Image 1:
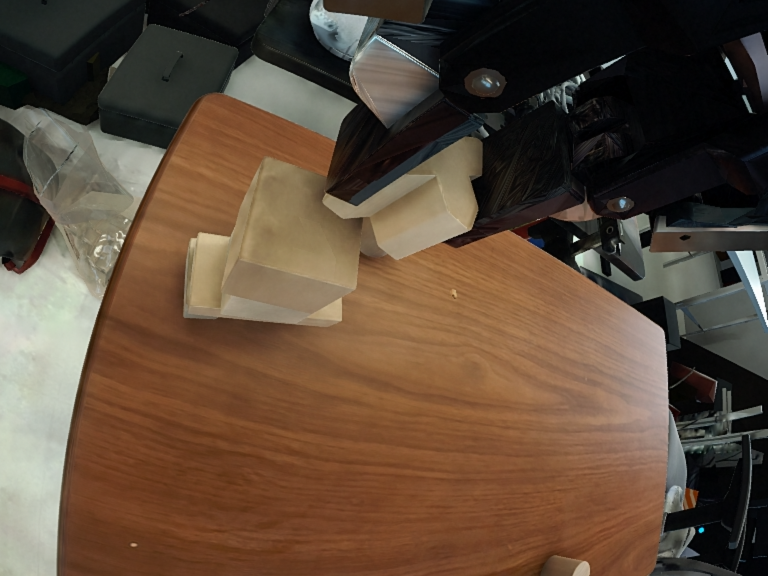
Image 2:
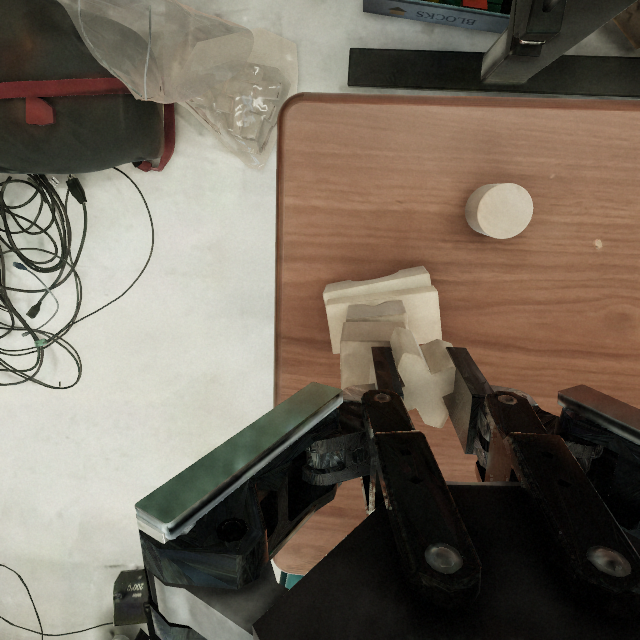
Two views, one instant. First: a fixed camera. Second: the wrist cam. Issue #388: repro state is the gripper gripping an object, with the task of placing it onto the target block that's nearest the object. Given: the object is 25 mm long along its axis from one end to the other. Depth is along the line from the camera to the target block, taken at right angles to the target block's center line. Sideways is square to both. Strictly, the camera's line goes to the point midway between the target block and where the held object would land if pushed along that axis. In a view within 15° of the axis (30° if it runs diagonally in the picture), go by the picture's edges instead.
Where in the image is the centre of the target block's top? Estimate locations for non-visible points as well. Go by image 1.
(309, 219)
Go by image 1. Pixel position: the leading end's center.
(379, 197)
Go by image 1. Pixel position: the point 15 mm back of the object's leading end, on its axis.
(416, 172)
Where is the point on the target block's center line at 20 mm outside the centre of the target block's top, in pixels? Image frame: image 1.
(345, 179)
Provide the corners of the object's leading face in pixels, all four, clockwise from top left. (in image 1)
(363, 138), (429, 194), (397, 262), (320, 202)
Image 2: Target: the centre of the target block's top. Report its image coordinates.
(375, 373)
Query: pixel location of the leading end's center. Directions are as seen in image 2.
(412, 360)
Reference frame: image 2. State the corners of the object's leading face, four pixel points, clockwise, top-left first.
(395, 325), (452, 343), (429, 394), (374, 377)
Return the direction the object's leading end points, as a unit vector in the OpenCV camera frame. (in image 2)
[0.05, -0.34, 0.94]
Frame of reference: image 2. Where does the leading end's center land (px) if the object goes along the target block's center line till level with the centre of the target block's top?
(411, 354)
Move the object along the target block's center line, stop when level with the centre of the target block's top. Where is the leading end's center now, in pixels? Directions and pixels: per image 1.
(366, 209)
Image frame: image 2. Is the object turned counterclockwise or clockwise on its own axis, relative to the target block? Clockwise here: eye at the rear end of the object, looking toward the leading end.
clockwise
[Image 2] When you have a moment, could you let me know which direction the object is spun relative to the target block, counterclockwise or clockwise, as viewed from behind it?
Clockwise
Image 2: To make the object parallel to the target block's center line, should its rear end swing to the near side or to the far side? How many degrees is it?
4.8° to the near side
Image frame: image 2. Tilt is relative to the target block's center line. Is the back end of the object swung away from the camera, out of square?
Yes
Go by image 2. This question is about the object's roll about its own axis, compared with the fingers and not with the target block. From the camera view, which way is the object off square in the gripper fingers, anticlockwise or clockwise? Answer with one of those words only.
clockwise
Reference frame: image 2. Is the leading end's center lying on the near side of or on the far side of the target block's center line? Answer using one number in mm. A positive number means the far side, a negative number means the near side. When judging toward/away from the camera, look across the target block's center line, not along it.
-5.9
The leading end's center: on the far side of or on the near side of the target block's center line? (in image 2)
near side
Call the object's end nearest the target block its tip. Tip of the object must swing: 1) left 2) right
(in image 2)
2
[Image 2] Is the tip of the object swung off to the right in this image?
No.
